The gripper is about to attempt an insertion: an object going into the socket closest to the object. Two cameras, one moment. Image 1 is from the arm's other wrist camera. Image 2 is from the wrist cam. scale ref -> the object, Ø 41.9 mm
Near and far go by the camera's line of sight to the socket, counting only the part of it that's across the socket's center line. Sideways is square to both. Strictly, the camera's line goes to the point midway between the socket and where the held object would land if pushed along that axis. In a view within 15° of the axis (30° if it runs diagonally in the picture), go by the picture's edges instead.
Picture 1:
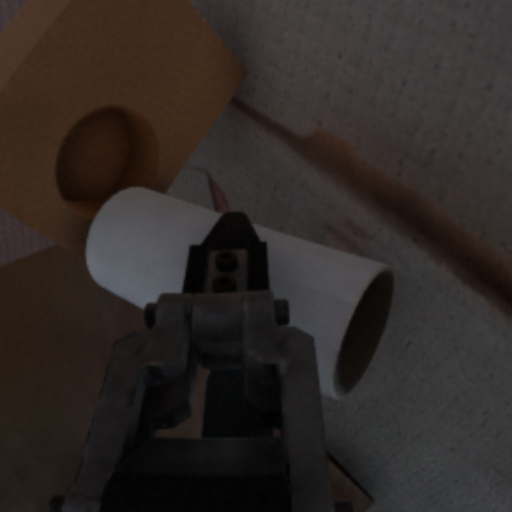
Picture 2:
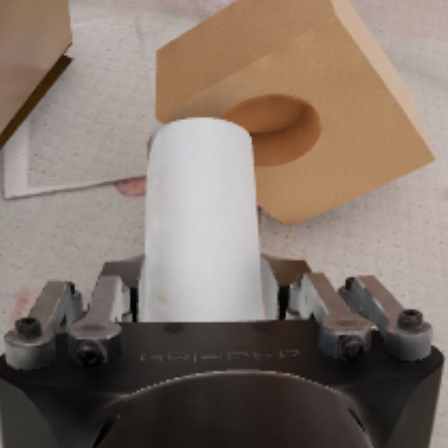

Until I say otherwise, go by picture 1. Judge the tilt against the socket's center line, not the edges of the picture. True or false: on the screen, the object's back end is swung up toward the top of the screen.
True

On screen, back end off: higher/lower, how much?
Higher, 9.0°

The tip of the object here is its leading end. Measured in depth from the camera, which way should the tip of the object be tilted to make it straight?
Away from the camera

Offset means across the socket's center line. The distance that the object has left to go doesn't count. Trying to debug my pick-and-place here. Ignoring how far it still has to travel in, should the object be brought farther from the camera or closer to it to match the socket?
Closer

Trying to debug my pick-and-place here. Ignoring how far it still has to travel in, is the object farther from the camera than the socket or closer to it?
Farther

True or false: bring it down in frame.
False

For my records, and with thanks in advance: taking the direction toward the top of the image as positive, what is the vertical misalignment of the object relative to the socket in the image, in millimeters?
-20.0 mm

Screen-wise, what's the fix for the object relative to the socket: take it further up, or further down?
Take it further up on the screen.
